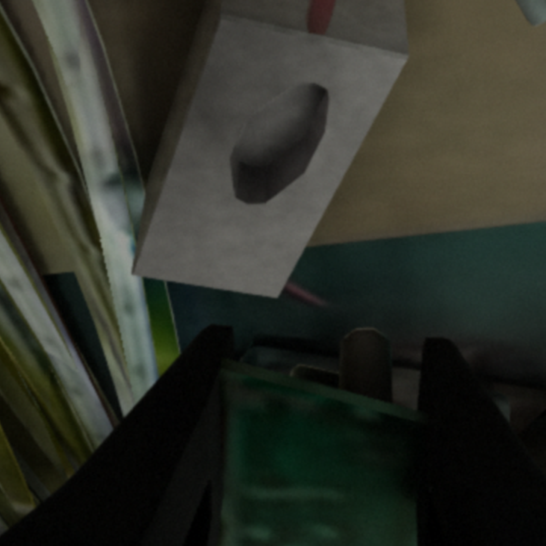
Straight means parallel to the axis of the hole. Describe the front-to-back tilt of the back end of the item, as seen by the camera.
Leaning toward the camera
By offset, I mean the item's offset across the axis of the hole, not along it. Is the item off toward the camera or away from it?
toward
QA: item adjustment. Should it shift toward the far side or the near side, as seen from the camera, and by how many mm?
Far side, 3 mm
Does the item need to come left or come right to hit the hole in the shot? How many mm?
Left, 7 mm
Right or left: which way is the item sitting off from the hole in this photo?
right
